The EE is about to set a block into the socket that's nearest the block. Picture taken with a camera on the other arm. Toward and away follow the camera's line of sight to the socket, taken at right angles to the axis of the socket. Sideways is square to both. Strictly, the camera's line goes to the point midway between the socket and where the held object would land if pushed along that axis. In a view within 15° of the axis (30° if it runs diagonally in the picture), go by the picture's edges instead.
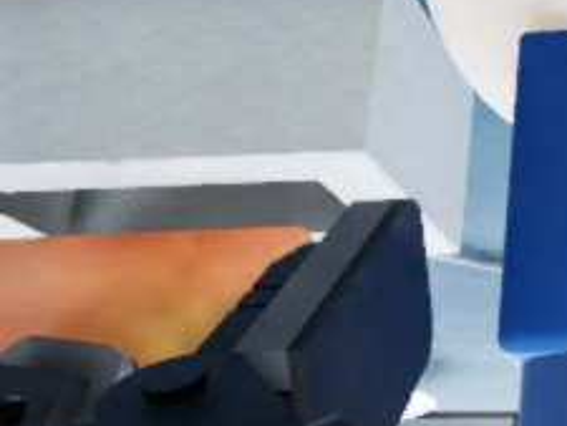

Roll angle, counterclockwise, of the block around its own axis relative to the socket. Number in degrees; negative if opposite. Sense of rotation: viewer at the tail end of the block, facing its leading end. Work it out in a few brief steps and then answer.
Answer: Across its leading end, its midline runs from (19, 268) to (330, 255)
Matched to the socket, that would run from (17, 267) to (331, 256)
So it's rolled about 1° counterclockwise
Final answer: 1

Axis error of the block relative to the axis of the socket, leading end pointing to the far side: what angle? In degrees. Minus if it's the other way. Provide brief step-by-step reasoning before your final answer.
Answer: If it were straight, the block would be seen about 76° from end-on
It's seen about 71° from end-on
Its tail end leans 76 - 71 = 5° to the near side, so its leading end points to the far side
Final answer: 5

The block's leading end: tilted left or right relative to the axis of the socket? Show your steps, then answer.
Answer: Leading end at (175, 261)
10 mm back along its center line: (162, 310)
If it were straight, that would be at (165, 312)
The difference has a component of 3.2 px left
At about 5.73 px/mm, that's 3.2 / 5.73 = 0.6 mm
Its tail end leans asin(0.6 / 10) = 3° that way, so its leading end points right
Final answer: right

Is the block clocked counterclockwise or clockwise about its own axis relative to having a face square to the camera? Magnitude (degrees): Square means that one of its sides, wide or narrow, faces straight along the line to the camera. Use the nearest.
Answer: 29° counterclockwise
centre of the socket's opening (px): (182, 213)
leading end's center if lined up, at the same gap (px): (173, 261)
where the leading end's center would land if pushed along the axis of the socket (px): (184, 214)
